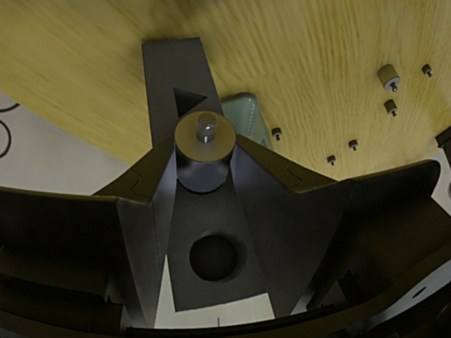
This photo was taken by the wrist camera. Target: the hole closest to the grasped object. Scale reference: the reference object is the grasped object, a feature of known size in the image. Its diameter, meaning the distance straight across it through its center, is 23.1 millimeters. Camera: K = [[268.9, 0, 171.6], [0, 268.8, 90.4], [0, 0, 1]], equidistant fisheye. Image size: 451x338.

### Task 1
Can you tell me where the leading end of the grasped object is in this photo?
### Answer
[201, 168]
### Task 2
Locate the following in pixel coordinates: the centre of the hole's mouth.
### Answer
[201, 169]
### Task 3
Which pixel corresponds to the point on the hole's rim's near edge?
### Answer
[197, 194]
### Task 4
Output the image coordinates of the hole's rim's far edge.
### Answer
[205, 146]
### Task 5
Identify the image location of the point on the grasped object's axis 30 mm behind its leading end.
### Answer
[205, 129]
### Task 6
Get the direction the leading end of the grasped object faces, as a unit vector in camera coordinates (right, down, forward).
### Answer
[0.04, 0.69, 0.72]
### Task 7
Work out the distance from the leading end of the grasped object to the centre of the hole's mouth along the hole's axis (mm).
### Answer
7.6 mm
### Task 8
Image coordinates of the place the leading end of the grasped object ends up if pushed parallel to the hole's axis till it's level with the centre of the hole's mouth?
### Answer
[200, 174]
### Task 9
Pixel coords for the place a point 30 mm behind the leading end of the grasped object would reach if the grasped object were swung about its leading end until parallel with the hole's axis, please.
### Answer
[206, 137]
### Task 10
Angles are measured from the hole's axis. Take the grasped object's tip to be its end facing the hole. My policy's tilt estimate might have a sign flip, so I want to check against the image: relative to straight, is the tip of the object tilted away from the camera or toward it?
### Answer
The tip is tilted toward the camera.
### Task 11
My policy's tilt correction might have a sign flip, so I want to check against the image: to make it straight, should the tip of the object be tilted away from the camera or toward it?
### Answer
The tip should be tilted away from the camera.
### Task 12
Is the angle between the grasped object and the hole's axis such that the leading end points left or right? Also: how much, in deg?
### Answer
Right, 1°
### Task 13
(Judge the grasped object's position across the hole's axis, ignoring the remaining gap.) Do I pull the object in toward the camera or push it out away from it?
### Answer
Push it out away from the camera, 2.2 mm.
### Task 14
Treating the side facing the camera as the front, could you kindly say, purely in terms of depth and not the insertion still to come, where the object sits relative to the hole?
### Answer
In front of it
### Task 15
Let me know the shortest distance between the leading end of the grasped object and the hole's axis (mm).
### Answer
2.2 mm
